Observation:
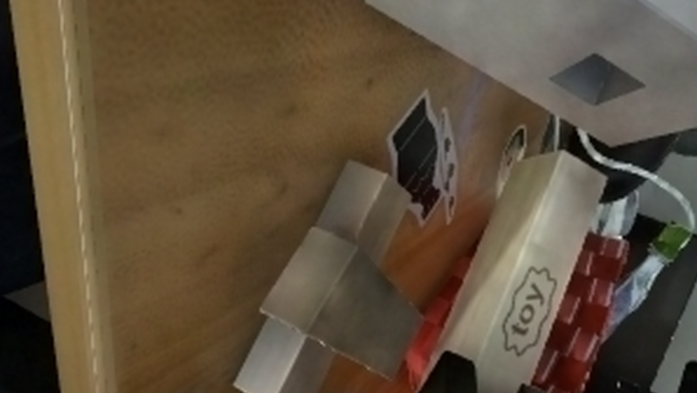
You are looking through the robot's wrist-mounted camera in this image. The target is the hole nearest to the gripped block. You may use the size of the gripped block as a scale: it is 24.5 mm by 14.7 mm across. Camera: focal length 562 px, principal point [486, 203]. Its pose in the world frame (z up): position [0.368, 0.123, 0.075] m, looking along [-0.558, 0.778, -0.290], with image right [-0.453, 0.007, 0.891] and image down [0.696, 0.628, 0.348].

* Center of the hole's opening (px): [594, 82]
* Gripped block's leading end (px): [558, 168]
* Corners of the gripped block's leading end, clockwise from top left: [513, 160], [563, 147], [609, 177], [555, 184]
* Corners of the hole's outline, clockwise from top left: [547, 78], [595, 52], [647, 86], [593, 106]
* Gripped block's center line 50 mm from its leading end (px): [484, 353]
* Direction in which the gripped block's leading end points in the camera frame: [0.38, -0.89, 0.23]
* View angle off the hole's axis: 65°
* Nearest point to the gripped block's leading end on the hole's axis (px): [560, 160]
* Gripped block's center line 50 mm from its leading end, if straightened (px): [479, 351]
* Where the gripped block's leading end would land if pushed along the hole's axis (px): [591, 92]
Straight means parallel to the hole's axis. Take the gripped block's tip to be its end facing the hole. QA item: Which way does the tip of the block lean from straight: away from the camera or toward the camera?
The tip leans 4° away from the camera.
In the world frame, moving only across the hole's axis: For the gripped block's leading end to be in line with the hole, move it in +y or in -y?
-y
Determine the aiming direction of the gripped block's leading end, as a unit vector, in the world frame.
[-0.92, -0.38, -0.04]
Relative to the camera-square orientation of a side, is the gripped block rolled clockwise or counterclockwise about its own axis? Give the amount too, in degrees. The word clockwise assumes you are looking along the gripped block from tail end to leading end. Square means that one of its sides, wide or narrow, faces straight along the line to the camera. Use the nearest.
Clockwise, 28°
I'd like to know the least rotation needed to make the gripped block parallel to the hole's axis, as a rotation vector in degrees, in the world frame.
[-1, 2, 3]
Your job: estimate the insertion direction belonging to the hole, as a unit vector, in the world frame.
[-0.90, -0.43, 0.00]
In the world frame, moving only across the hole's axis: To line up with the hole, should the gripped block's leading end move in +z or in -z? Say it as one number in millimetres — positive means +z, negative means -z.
0.9
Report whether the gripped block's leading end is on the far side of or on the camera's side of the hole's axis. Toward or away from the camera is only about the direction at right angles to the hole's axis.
Far side
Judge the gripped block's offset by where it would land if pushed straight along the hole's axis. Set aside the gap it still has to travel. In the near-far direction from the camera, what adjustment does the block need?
Move it nearer the camera.
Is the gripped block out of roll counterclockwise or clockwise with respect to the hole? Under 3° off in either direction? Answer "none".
Clockwise
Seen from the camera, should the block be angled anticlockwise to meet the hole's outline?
Yes
